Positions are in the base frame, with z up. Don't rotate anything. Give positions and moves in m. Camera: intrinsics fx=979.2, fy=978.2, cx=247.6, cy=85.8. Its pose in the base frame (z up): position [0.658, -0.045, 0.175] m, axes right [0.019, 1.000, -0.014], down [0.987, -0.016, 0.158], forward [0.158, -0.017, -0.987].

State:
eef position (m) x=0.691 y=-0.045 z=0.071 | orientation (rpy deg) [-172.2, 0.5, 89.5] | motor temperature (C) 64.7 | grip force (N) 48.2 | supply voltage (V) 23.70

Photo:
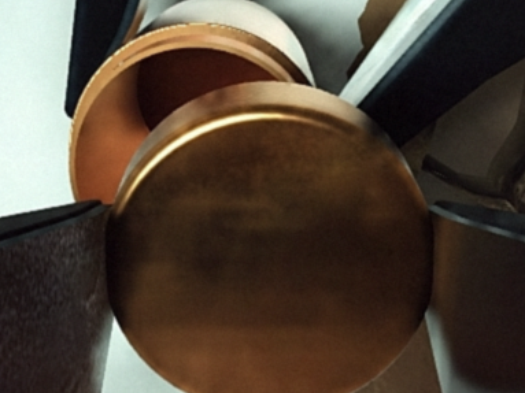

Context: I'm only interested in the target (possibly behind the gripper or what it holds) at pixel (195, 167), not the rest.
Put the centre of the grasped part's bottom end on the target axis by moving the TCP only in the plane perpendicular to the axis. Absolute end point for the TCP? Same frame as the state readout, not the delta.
x=0.687 y=-0.053 z=0.071
